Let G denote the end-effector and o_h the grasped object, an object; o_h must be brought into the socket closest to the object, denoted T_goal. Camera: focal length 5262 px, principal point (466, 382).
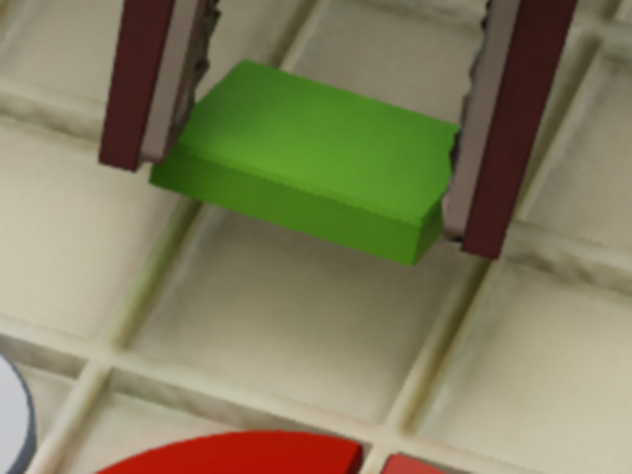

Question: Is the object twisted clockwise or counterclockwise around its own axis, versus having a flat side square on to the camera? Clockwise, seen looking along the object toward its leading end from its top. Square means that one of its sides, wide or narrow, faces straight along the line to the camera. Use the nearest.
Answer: clockwise
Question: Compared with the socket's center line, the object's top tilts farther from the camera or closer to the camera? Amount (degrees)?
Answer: farther, 24°
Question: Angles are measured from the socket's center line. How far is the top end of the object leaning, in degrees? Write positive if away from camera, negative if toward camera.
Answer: +24°
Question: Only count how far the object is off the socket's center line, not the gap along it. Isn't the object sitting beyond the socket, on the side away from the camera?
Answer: Yes
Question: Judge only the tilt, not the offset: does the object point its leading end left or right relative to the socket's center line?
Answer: left
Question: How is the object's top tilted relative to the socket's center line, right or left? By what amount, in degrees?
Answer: right, 12°
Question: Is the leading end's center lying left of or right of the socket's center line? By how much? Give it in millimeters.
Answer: right, 1.5 mm
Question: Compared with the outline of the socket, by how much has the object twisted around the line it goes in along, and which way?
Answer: Anticlockwise, 2°.
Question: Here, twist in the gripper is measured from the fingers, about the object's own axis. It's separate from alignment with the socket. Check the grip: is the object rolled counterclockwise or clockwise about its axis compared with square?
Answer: clockwise
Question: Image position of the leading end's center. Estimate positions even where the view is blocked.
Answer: (319, 181)
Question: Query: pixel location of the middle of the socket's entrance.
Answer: (304, 287)
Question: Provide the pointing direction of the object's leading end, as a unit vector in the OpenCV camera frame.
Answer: [-0.22, 0.89, 0.40]
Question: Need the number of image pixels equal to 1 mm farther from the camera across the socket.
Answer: 7.8
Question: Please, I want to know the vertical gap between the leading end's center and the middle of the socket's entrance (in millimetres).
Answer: 8.9 mm
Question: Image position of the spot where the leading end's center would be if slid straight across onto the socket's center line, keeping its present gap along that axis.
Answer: (304, 222)
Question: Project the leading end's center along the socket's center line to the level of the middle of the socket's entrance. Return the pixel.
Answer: (320, 246)
